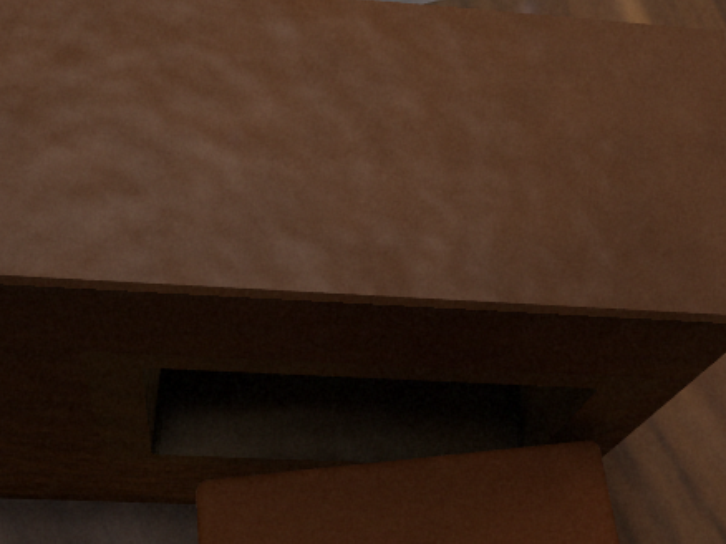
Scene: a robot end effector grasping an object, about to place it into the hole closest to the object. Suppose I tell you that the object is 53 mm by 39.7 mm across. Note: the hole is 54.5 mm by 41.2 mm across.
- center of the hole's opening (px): [356, 424]
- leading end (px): [385, 494]
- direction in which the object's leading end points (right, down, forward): [-0.14, -0.85, 0.52]
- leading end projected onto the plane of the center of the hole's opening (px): [385, 456]
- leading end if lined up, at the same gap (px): [355, 465]
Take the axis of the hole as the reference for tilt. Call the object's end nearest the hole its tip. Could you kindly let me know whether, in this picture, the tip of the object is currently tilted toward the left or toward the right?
The tip is tilted toward the left.
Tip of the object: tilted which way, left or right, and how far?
7.7° to the left
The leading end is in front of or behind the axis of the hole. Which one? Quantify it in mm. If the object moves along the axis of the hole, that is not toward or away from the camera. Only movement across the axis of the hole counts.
17.3 mm behind
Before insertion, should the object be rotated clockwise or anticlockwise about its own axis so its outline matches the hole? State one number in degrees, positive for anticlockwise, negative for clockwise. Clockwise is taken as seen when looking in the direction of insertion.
-0.6
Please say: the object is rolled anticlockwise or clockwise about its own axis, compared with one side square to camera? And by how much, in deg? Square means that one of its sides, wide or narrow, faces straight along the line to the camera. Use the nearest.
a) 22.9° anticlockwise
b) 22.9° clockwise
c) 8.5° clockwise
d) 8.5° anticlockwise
c
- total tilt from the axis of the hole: 7.7°
